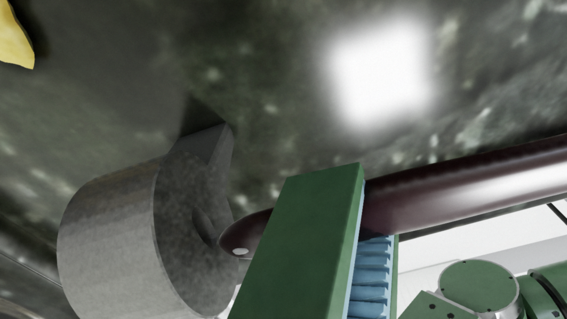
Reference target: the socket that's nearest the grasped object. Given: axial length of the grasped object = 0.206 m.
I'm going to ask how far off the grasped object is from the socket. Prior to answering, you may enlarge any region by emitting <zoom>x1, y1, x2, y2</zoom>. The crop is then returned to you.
<zoom>160, 159, 320, 319</zoom>
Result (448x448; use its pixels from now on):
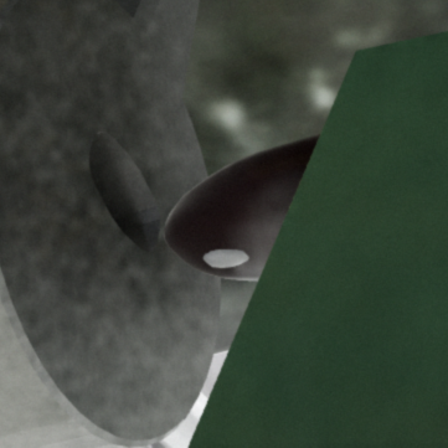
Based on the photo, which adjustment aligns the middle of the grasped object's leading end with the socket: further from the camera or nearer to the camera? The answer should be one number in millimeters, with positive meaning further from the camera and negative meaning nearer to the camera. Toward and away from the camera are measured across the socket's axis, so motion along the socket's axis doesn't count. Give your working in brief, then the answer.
Leading end at [180, 243], socket at [126, 192]
Gap along the axis ≈ 4.5 mm
Pushed straight in, it lands at [149, 251]
Its miss has a component of 9.8 px further from the camera
Scale that way ≈ 3.46 px/mm
Offset = 9.8 / 3.46 = 2.8 mm
=> -2.8
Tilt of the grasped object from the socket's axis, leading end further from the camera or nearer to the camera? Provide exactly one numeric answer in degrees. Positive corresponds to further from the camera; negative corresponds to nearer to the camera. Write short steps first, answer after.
If it were straight, the grasped object would be seen about 66° from end-on
It's seen about 46° from end-on
Its tail end leans 66 - 46 = 20° nearer to the camera, so its leading end points further from the camera
=> 20
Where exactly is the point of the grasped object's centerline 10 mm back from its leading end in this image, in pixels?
[237, 229]
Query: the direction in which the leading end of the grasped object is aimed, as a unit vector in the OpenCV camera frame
[-0.82, 0.32, 0.48]
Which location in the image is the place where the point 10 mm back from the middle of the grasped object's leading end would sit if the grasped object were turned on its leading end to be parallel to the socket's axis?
[249, 224]
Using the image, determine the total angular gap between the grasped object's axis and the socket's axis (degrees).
20
